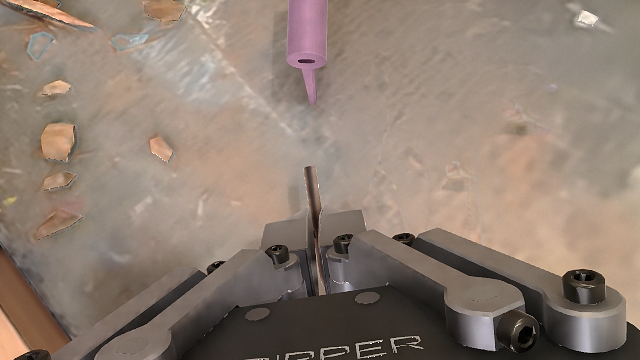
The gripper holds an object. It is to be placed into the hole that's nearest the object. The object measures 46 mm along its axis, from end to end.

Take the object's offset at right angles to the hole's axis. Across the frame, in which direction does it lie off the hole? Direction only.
right

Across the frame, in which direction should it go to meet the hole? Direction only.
left

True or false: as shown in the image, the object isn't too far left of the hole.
True

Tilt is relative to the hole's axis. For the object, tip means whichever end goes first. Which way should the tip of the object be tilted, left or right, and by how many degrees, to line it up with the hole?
Right, 10 degrees

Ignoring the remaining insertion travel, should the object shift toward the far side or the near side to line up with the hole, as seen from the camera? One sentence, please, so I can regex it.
It should shift toward the near side.

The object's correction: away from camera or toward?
Toward the camera.

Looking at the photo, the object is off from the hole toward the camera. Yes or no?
No
